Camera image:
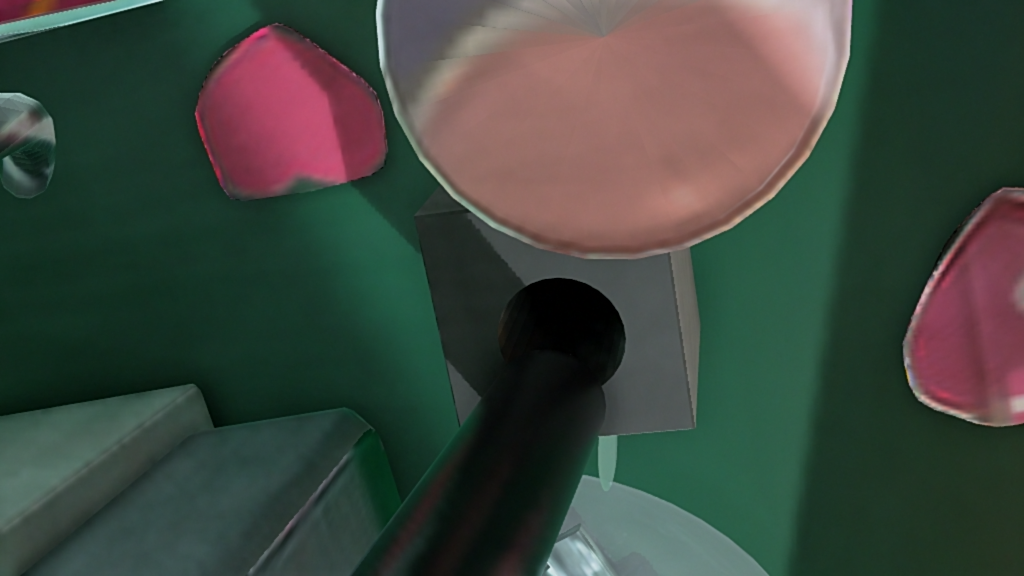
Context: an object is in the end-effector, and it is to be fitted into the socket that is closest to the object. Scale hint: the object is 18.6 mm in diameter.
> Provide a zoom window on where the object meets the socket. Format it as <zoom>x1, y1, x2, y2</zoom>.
<zoom>320, 156, 740, 576</zoom>
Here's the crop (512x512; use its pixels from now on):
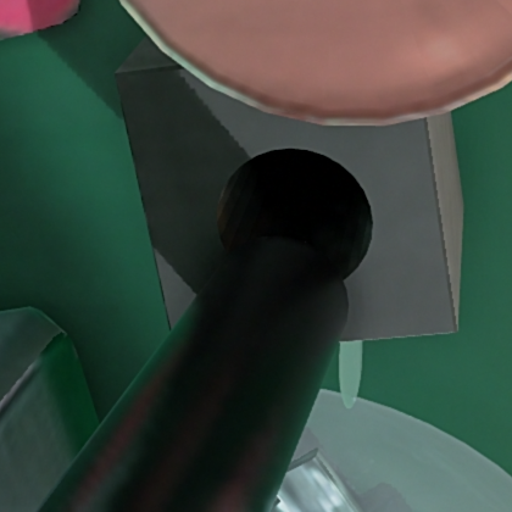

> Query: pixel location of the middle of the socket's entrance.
(294, 222)

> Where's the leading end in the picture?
(280, 300)

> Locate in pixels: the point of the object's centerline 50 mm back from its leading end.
(190, 459)

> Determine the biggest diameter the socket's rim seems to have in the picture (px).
157 px

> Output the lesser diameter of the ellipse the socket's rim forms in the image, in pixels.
142 px

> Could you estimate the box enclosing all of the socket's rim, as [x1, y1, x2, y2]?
[216, 148, 372, 293]

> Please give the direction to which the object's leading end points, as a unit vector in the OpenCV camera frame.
[0.21, -0.22, 0.95]

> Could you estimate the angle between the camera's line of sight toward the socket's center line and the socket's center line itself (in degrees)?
24°

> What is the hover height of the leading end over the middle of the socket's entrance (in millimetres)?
2 mm

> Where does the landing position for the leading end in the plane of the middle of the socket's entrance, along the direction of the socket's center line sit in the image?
(282, 294)

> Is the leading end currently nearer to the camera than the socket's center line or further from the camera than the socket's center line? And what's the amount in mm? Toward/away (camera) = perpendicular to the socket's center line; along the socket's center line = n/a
Further, 11 mm

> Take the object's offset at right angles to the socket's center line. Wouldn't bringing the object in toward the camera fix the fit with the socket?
Yes

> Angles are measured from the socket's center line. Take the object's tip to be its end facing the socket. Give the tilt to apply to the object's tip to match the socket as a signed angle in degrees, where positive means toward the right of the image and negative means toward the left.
-4°

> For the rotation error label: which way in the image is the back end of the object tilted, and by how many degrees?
Left, 4°

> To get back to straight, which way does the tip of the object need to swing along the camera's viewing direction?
Toward the camera
